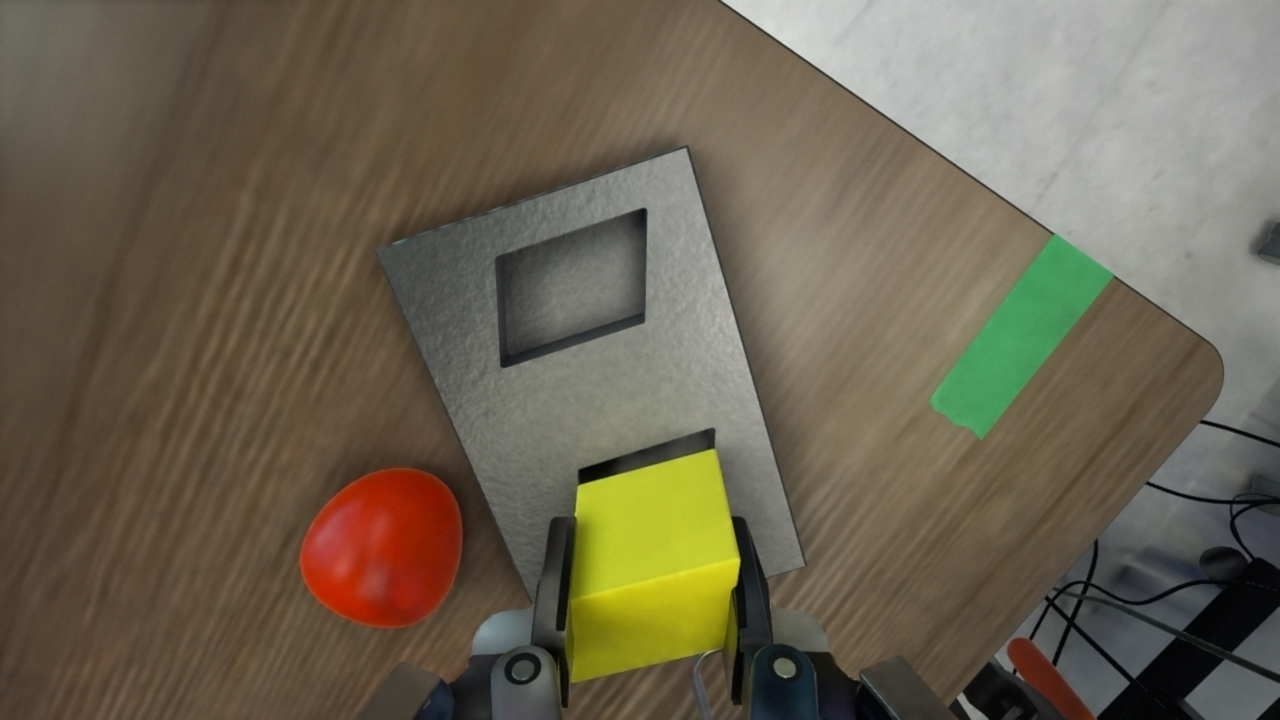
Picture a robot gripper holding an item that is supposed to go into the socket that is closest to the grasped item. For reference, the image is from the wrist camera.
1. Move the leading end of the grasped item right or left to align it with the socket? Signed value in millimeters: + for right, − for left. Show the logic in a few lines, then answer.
Leading end at (644, 506), socket at (645, 496)
Gap along the axis ≈ 5.2 mm
Pushed straight in, it lands at (643, 497)
Its miss has a component of 1.9 px left
Scale that way ≈ 3.47 px/mm
Offset = 1.9 / 3.47 = 0.5 mm
=> +0.5
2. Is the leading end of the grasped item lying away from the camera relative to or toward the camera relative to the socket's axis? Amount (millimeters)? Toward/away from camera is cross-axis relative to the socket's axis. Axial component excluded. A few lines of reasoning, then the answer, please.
Leading end at (644, 506), socket at (645, 496)
Gap along the axis ≈ 5.2 mm
Pushed straight in, it lands at (643, 497)
Its miss has a component of 1.0 px away from the camera
Scale that way ≈ 3.1 px/mm
Offset = 1.0 / 3.1 = 0.3 mm
=> Away, 0.3 mm
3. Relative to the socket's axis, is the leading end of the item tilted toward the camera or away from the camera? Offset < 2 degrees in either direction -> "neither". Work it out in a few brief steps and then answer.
Leading end at (644, 506)
30 mm back along its center line: (648, 589)
If it were straight, that would be at (650, 570)
The difference has a component of 20.4 px away from the camera
At about 3.59 px/mm, that's 20.4 / 3.59 = 5.7 mm
Its tail end leans asin(5.7 / 30) = 11° that way, so its leading end points toward the camera
=> Toward
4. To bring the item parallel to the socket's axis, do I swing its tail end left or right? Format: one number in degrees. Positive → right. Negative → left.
+2
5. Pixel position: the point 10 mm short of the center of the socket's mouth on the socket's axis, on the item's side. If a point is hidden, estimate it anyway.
(647, 514)
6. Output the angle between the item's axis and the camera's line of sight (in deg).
41 degrees
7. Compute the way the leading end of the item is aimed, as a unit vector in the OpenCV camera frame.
[-0.03, -0.47, 0.88]
